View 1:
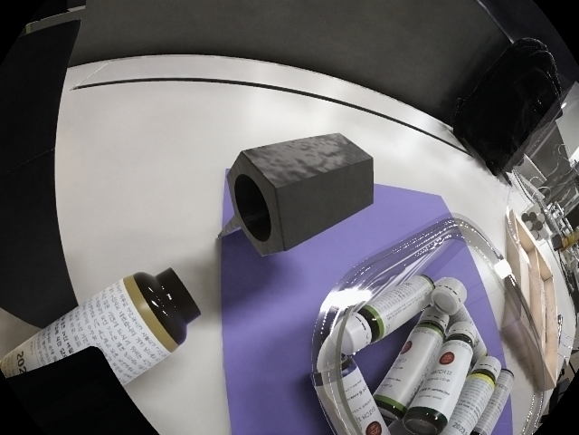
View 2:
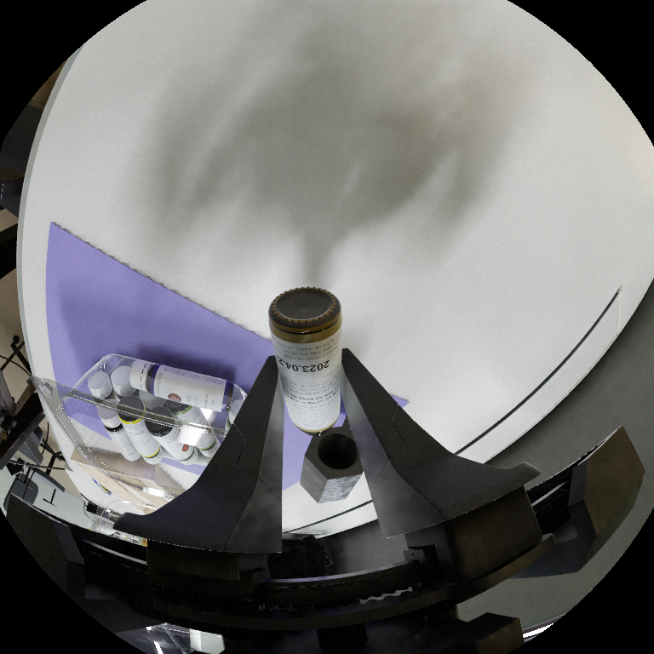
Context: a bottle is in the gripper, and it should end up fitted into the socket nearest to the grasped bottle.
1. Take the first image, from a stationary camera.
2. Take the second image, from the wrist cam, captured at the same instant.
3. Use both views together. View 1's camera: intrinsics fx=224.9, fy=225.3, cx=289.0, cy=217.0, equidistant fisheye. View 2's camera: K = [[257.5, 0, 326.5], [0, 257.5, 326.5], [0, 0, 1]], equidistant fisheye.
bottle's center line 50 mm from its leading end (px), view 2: (308, 349)
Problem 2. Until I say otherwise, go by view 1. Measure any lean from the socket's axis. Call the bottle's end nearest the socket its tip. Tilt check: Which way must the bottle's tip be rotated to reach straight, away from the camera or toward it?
The tip must be rotated 7° toward the camera.
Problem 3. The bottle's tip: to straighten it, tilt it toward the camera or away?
Toward, by 7°.
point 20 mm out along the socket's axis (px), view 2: (344, 433)
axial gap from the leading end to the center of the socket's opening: 33 mm
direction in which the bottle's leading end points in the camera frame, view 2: [0.02, 0.78, 0.62]
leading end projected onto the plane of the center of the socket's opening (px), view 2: (309, 451)
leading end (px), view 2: (315, 422)
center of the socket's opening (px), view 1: (250, 208)
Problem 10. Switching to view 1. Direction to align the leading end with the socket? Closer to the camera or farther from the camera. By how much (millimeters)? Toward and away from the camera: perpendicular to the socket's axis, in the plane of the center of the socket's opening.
farther, 8 mm
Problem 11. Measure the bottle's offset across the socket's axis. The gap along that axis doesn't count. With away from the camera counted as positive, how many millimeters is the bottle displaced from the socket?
-8 mm
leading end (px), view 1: (184, 291)
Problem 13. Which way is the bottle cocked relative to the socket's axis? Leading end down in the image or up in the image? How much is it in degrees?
up, 7 deg
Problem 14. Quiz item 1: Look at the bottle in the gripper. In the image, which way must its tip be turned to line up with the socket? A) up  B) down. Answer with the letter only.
B
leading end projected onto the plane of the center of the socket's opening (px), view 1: (277, 246)
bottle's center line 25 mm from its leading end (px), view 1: (114, 337)
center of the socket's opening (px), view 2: (338, 450)
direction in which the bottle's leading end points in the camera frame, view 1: [0.66, -0.42, 0.62]
